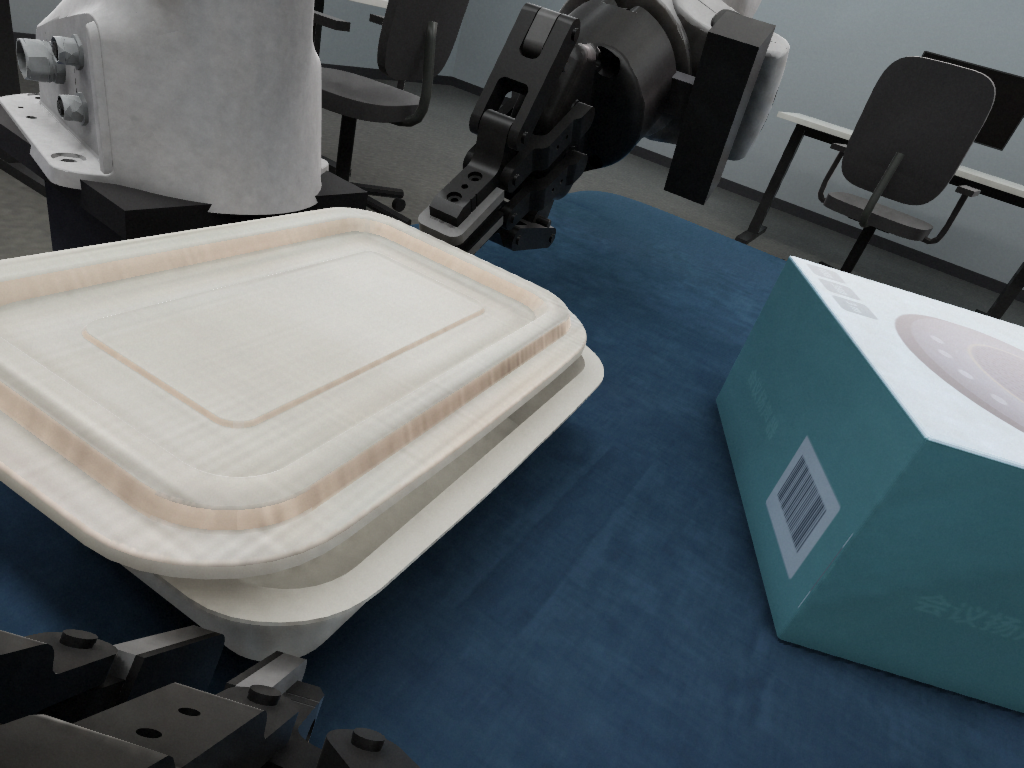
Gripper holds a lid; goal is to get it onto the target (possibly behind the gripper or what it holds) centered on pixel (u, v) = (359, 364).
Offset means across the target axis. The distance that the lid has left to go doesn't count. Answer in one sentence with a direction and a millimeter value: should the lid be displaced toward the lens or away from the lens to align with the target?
It should be displaced 1 mm away from the lens.

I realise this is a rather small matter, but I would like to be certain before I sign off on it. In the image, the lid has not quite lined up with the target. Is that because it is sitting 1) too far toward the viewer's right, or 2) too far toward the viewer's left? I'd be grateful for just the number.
2
